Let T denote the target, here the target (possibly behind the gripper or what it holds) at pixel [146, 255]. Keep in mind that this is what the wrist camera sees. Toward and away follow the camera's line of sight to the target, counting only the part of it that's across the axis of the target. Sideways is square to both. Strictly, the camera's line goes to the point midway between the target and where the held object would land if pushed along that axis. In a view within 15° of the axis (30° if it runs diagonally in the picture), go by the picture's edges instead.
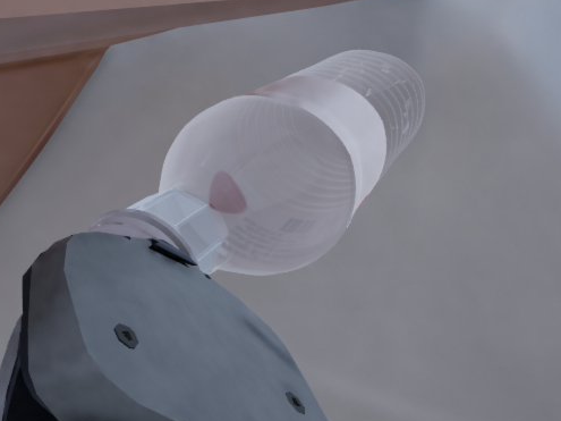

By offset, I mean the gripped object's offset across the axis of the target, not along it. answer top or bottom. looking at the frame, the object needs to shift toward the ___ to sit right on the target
top
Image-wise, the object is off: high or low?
Low
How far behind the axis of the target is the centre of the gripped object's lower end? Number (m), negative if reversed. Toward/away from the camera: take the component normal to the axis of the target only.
0.002
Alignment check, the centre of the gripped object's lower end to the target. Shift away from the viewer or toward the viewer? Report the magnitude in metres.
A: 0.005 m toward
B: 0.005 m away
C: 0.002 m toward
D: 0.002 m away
C
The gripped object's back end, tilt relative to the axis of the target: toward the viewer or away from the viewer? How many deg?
1° toward
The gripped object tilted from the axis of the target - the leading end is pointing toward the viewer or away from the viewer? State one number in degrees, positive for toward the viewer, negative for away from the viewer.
-1
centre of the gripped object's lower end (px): (140, 269)
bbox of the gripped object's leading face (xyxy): [85, 209, 201, 326]
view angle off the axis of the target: 42°
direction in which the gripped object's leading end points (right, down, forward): [0.45, -0.30, 0.84]
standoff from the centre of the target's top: 0.003 m
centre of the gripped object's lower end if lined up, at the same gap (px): (140, 260)
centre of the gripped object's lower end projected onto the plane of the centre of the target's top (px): (147, 264)
